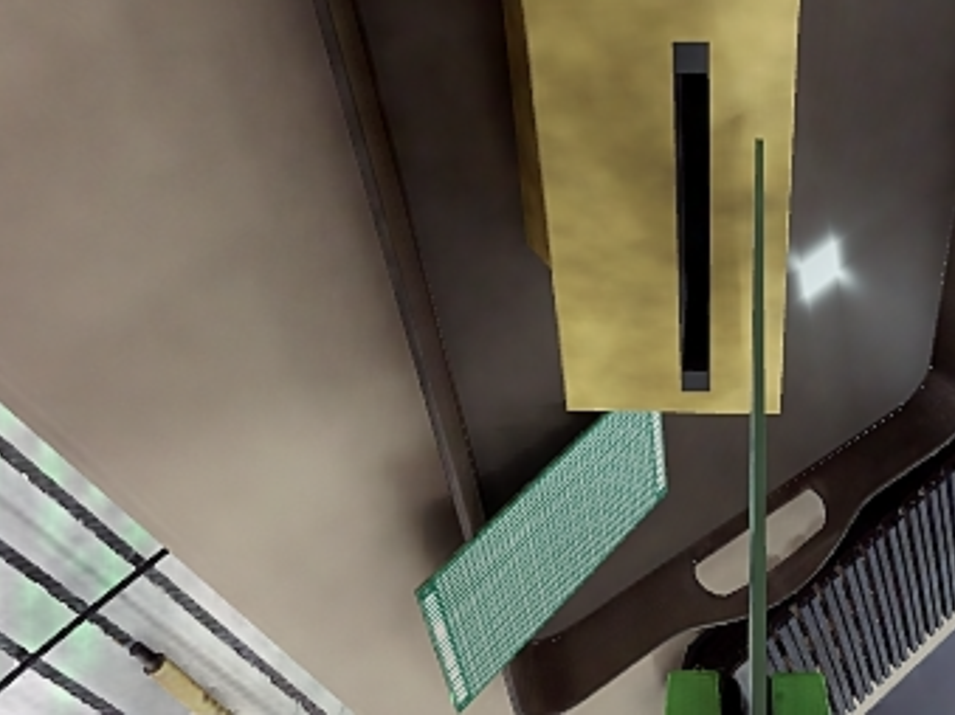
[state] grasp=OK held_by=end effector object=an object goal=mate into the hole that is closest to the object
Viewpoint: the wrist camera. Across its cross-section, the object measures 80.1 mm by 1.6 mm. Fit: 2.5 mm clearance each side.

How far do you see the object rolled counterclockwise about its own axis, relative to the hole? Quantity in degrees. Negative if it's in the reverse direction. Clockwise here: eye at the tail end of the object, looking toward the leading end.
0
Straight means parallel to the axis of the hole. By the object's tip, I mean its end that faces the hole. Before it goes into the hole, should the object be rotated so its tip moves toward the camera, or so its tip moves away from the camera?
It should be rotated so its tip moves away from the camera.
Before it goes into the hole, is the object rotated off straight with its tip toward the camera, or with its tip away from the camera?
It's rotated with its tip toward the camera.
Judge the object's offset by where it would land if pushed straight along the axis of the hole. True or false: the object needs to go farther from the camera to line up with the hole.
False
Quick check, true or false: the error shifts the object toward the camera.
False
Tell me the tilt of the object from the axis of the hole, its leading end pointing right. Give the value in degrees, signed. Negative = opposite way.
1
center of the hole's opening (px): [693, 236]
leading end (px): [756, 288]
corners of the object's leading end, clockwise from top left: [755, 138], [763, 138], [757, 410], [750, 410]
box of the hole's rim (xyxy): [675, 73, 708, 371]
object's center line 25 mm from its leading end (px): [756, 371]
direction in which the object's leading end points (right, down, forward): [0.07, -0.59, 0.81]
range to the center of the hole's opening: 24.4 cm
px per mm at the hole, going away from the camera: 3.5
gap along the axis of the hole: 0.014 m
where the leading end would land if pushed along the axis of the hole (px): [755, 251]
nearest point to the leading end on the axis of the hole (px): [692, 273]
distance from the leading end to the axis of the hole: 0.015 m
